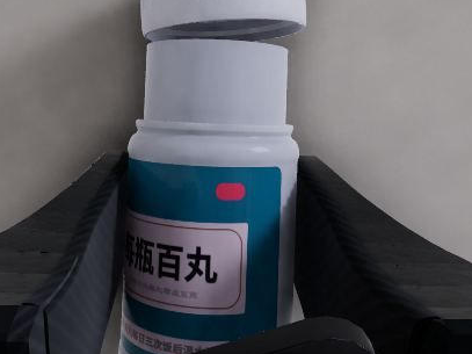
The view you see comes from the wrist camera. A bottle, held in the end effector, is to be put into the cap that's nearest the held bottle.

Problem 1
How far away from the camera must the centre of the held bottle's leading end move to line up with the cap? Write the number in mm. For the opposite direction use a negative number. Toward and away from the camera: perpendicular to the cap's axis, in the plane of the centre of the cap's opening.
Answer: -0.1

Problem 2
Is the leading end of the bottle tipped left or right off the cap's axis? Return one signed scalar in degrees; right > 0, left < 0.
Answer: 5

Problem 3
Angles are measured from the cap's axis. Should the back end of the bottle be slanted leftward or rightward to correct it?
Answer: It should be slanted rightward.
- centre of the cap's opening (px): (224, 33)
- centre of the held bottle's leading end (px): (217, 48)
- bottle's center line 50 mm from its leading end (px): (208, 282)
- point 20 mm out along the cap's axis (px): (229, 125)
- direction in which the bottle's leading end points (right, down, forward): [0.04, -1.00, 0.04]
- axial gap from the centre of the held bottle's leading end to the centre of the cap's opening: 3.3 mm
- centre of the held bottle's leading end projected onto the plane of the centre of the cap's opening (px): (216, 33)
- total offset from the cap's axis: 1.7 mm
